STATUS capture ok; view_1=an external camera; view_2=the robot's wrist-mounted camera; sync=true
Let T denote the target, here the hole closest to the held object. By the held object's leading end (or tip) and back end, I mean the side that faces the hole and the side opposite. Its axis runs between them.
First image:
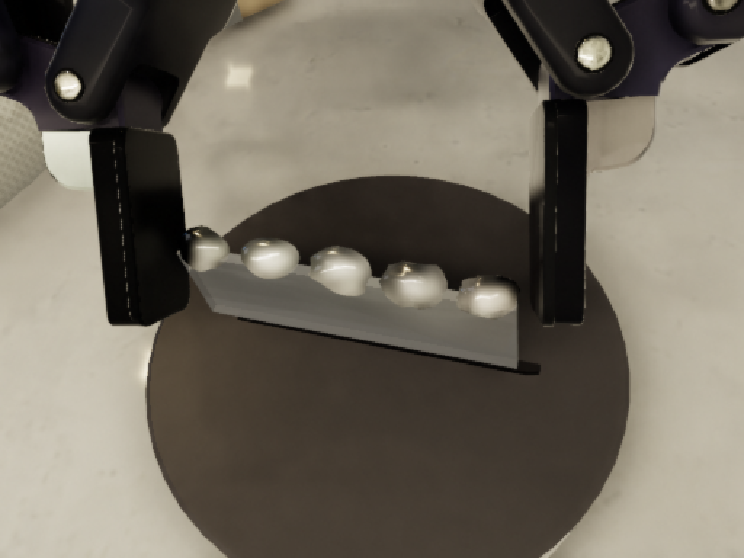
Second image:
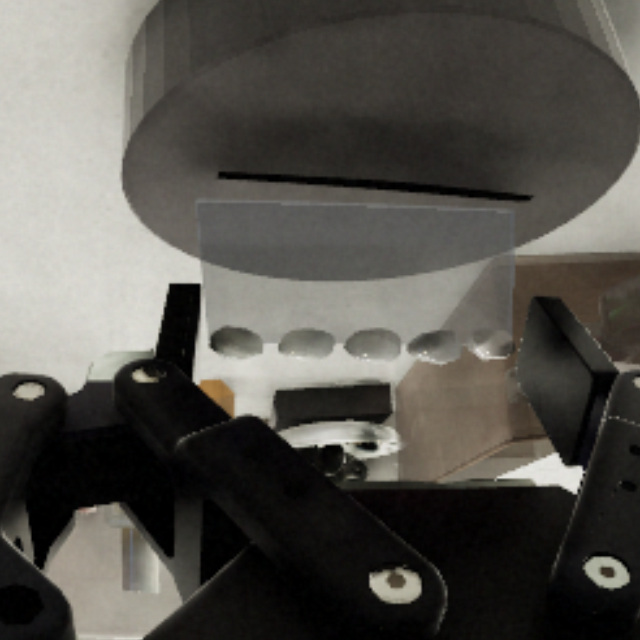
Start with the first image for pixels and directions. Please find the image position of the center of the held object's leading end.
(359, 335)
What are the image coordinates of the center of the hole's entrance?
(382, 339)
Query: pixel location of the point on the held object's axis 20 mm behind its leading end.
(350, 299)
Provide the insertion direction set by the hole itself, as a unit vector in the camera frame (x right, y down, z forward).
[0.06, 0.59, 0.80]
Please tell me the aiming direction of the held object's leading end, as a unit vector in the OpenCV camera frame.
[0.08, 0.47, 0.88]
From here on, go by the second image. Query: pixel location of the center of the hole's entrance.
(387, 185)
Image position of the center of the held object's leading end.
(366, 203)
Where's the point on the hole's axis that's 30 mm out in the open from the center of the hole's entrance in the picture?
(404, 312)
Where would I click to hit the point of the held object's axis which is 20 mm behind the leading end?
(373, 291)
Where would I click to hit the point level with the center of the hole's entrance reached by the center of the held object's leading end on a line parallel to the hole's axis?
(364, 188)
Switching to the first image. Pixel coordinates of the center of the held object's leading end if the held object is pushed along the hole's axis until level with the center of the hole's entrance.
(360, 343)
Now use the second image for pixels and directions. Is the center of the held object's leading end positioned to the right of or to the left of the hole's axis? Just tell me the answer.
left
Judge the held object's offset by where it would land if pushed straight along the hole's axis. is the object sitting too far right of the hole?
no
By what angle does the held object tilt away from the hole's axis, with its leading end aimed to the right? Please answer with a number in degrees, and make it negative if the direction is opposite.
2
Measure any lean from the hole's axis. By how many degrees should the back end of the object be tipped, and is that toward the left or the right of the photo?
2°, toward the right.
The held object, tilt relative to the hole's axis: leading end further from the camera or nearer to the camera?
nearer
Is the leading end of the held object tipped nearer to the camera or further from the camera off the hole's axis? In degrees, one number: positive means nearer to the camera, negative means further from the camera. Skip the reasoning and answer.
8
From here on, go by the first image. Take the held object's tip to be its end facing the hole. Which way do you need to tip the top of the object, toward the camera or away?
away
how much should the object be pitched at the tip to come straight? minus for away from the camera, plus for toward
+8°
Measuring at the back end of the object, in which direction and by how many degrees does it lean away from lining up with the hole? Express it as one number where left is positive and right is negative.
+2°
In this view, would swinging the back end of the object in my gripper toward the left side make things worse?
Yes
